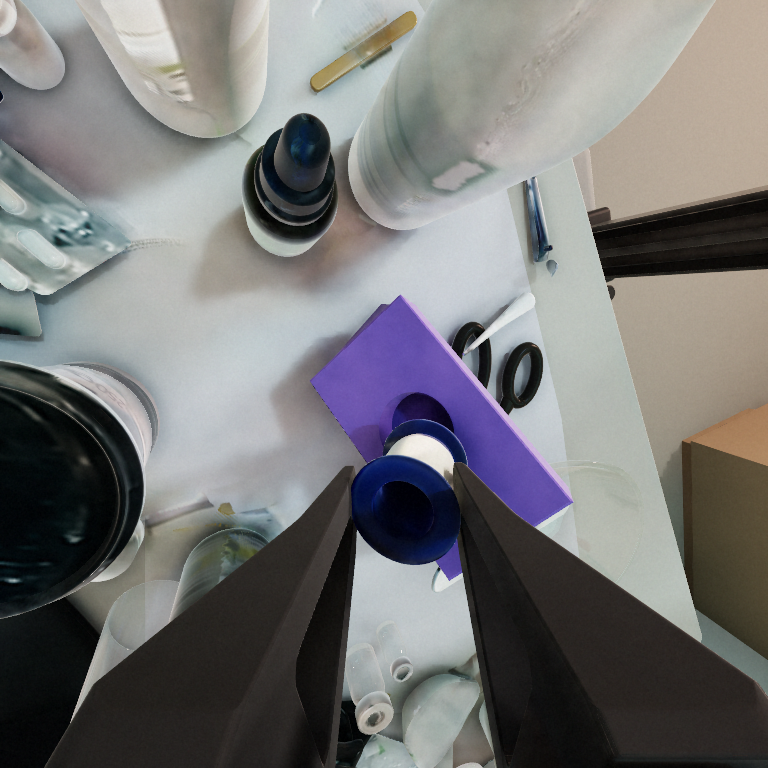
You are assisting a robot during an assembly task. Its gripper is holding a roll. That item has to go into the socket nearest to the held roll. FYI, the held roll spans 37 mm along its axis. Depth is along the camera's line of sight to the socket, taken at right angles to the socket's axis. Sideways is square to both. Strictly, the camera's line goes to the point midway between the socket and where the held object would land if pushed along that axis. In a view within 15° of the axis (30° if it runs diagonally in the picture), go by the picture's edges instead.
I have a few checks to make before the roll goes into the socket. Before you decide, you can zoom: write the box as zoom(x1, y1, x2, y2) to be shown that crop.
zoom(340, 350, 600, 610)
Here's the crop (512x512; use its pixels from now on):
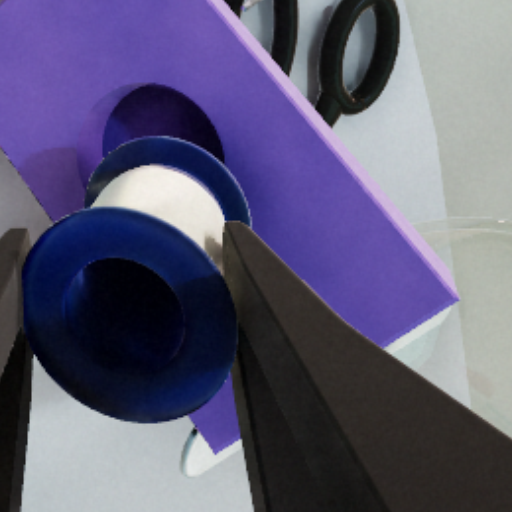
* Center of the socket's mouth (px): (148, 160)
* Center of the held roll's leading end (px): (166, 218)
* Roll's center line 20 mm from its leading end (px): (144, 264)
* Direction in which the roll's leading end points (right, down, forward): [0.27, -0.16, 0.95]
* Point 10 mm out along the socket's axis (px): (132, 166)
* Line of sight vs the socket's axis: 18°
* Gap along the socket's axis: 13 mm
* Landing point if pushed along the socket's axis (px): (182, 207)

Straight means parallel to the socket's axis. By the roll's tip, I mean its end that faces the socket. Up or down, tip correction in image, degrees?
Down 11°

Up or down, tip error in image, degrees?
Up 11°

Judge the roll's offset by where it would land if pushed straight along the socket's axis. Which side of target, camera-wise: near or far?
Near.

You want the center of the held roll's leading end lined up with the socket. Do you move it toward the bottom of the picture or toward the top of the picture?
Up

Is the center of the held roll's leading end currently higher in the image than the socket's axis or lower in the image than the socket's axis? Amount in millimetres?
11 mm lower
